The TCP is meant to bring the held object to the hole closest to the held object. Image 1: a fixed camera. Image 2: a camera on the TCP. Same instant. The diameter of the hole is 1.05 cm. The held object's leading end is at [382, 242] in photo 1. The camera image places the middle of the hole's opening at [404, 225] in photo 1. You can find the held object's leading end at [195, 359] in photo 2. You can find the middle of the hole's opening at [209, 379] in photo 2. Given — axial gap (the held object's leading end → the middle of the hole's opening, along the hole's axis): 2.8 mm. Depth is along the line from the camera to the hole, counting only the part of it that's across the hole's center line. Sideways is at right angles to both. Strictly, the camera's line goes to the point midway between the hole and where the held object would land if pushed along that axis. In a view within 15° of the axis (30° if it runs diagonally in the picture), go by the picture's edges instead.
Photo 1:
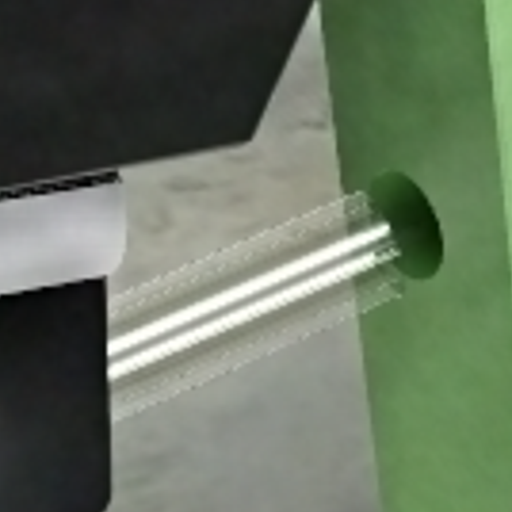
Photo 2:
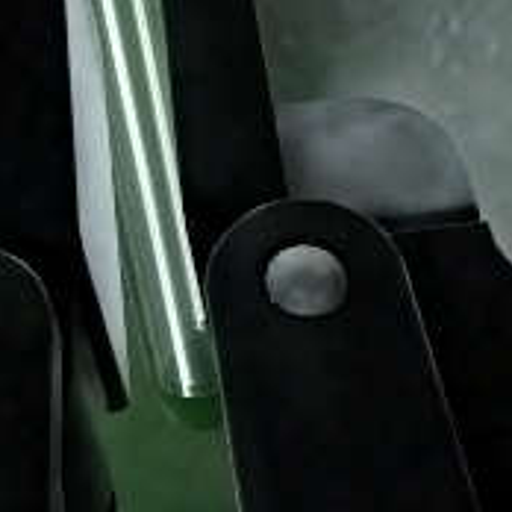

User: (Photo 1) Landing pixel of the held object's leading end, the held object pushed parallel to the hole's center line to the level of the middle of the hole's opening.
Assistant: [407, 231]
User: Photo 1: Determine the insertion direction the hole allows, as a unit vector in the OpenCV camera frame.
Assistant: [0.77, -0.31, 0.56]
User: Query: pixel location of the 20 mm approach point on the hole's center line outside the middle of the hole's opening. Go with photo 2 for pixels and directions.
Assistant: [125, 251]
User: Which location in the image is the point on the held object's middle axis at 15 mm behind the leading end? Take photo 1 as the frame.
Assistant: [228, 309]
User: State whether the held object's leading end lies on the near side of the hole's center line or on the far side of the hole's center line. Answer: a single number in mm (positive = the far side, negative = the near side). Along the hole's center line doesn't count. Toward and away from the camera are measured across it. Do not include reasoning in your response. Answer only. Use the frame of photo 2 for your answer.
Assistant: 0.6
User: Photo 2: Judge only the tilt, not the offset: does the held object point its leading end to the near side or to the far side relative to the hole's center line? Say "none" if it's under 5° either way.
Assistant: none
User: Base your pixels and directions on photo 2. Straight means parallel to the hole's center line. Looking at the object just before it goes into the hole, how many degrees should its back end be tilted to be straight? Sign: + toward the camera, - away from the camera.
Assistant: +3°
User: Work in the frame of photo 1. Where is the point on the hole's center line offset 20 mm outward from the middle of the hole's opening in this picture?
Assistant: [222, 305]
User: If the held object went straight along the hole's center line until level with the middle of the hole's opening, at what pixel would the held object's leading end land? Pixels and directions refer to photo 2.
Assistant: [206, 376]
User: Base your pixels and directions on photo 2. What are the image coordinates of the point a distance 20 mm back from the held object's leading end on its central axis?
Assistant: [160, 189]
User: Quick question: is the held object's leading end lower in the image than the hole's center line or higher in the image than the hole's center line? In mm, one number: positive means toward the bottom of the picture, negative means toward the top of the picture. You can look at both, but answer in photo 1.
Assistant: 0.6
